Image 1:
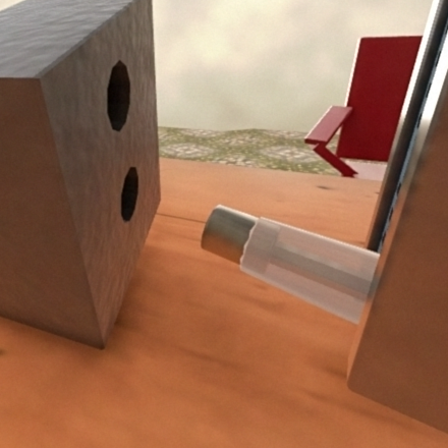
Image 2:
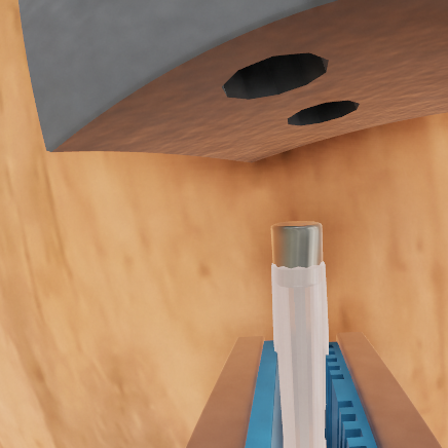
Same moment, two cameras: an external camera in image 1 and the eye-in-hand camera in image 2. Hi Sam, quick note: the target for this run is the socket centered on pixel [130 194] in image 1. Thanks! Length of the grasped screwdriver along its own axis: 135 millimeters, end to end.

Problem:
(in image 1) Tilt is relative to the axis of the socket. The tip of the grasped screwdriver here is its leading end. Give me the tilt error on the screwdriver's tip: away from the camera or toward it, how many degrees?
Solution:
Away from the camera, 8.5°
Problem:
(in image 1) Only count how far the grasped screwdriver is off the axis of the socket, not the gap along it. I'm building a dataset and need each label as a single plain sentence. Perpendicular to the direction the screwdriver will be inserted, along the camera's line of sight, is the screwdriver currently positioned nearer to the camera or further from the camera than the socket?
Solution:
It is positioned nearer to the camera.
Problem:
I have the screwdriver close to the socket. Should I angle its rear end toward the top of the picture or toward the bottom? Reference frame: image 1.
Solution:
Top
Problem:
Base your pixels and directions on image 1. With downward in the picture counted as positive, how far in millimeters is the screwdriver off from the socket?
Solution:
+4.0 mm
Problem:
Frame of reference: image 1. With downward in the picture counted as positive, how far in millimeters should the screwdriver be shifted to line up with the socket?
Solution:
-4.0 mm
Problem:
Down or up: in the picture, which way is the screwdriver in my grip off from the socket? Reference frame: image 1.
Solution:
down
